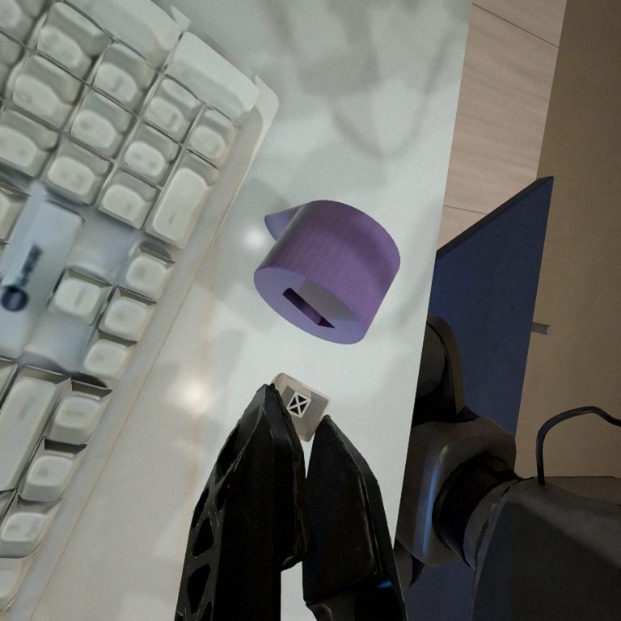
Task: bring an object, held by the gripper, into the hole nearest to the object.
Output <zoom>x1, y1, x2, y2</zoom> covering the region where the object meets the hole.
<zoom>240, 220, 460, 440</zoom>
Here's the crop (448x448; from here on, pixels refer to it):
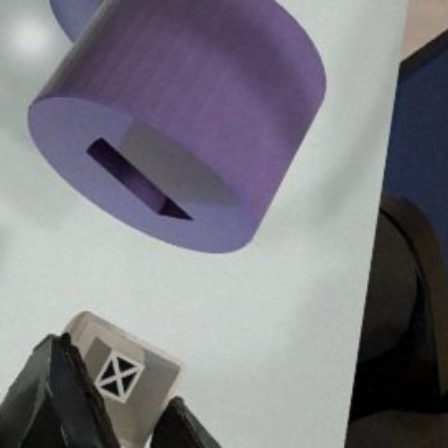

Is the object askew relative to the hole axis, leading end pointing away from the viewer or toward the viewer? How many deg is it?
14° toward

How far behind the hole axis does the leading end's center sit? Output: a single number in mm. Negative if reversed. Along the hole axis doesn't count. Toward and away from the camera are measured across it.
6

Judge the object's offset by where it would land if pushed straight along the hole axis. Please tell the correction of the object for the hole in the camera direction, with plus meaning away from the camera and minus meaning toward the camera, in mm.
-6 mm
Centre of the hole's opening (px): [135, 182]
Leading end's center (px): [129, 332]
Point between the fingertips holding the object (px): [114, 374]
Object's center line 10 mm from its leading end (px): [101, 382]
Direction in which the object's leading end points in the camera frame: [0.48, -0.86, 0.14]
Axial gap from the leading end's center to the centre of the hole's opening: 23 mm
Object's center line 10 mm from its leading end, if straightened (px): [101, 382]
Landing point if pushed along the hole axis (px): [188, 225]
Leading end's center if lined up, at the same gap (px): [70, 289]
